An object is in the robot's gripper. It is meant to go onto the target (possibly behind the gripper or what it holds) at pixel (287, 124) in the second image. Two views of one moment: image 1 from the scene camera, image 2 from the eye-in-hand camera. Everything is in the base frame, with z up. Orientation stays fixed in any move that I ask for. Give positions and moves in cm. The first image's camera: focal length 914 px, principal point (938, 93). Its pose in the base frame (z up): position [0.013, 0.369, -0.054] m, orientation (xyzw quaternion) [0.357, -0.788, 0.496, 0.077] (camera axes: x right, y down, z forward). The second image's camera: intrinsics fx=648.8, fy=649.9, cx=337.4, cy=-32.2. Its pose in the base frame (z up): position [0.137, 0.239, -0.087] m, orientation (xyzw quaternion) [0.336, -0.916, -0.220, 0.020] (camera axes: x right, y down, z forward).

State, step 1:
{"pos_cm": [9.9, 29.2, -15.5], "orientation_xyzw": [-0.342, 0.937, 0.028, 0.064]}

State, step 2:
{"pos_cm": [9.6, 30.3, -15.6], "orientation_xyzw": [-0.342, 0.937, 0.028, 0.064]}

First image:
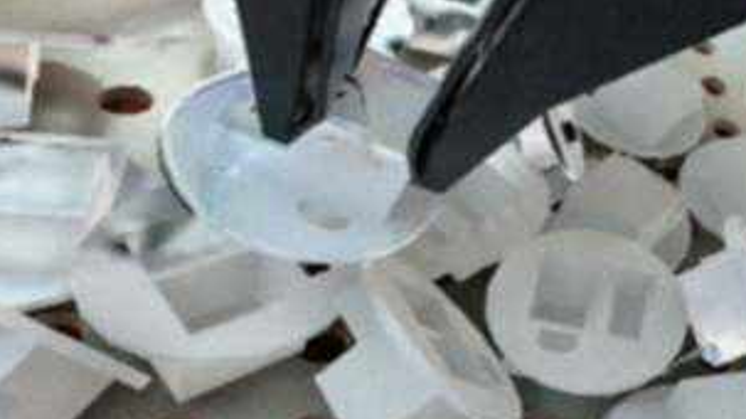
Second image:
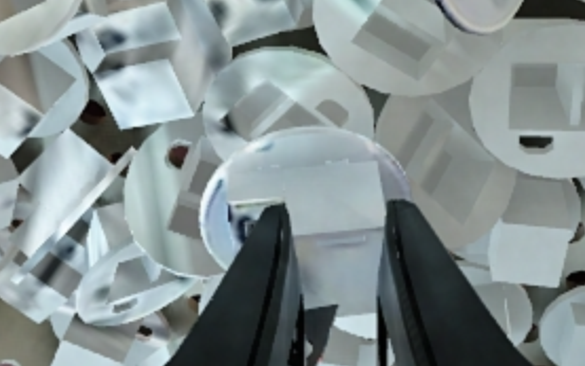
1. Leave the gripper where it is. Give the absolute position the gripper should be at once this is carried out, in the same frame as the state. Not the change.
[9.6, 30.3, -15.6]
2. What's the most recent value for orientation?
[-0.342, 0.937, 0.028, 0.064]
